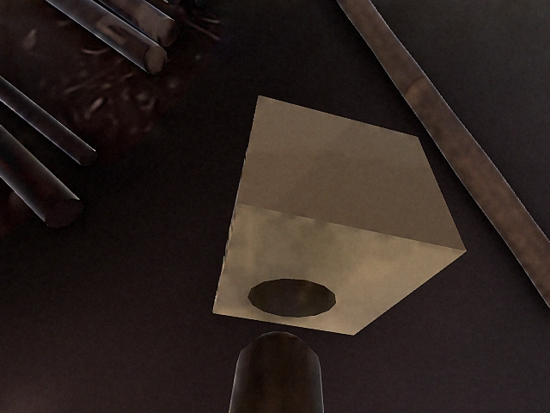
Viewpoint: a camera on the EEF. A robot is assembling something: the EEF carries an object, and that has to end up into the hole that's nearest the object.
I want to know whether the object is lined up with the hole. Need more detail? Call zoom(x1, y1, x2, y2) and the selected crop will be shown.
zoom(190, 253, 350, 413)
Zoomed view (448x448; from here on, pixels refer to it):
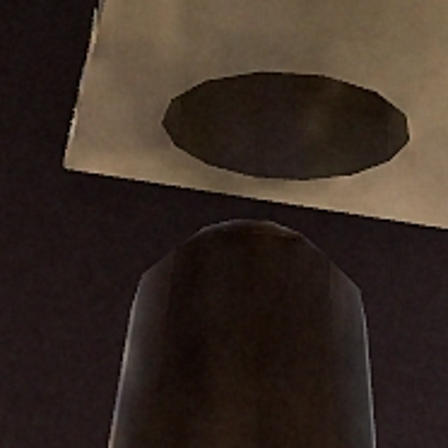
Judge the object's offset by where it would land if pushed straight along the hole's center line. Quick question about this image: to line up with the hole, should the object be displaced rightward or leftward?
It should be displaced rightward.
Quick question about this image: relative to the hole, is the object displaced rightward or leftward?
It's displaced leftward.
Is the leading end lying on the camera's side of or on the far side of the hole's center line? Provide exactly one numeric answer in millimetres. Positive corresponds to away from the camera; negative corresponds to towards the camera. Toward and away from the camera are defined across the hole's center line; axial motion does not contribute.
+11.0
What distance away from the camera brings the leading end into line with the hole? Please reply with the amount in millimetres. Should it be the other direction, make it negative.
-11.0
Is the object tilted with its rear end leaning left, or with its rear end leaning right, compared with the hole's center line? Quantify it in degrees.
1° right
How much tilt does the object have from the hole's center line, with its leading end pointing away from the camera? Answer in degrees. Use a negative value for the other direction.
+21
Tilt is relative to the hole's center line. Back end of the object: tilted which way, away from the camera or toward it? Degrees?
Toward the camera, 21°
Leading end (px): (250, 272)
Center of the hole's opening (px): (285, 131)
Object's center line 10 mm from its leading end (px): (247, 346)
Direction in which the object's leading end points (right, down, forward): [0.05, -0.46, 0.89]
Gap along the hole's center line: 14.4 mm
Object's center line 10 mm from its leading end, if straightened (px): (245, 359)
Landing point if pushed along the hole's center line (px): (255, 164)
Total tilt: 21°
